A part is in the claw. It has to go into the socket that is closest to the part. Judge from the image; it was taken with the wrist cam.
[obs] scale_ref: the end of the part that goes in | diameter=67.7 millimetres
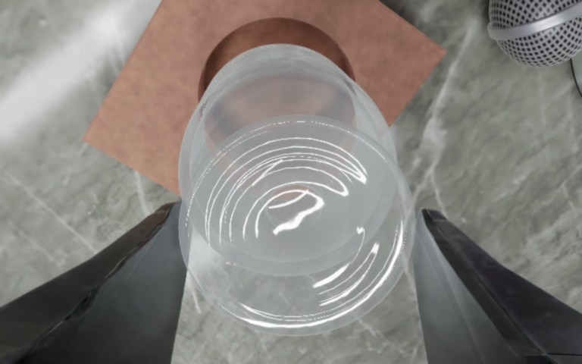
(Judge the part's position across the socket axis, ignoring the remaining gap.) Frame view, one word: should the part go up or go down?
up
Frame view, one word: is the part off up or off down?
down
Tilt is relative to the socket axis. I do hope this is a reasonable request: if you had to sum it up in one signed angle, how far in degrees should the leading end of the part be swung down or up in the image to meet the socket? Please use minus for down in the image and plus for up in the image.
+4°
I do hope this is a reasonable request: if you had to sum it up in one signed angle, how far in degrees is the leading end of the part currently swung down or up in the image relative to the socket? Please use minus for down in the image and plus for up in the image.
-4°
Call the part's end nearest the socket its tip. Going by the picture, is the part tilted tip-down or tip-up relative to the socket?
tip-down
